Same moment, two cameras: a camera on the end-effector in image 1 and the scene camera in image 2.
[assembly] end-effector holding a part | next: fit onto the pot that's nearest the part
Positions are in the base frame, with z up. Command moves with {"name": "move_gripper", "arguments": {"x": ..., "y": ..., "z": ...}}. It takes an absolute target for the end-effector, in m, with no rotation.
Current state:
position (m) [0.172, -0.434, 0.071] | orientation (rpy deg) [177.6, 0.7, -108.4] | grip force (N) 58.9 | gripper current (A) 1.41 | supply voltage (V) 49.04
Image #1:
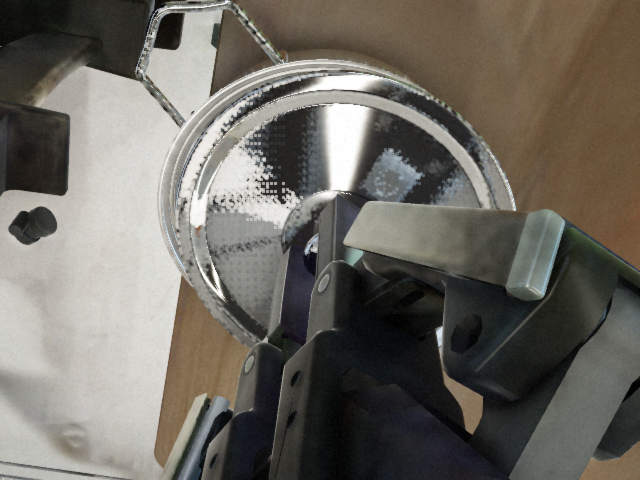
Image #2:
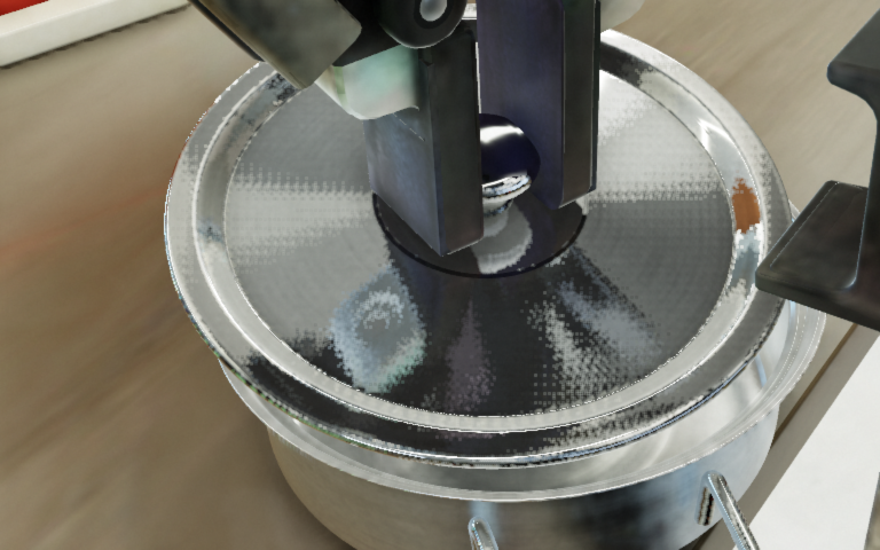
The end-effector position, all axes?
[0.172, -0.434, 0.071]

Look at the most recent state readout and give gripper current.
1.41 A
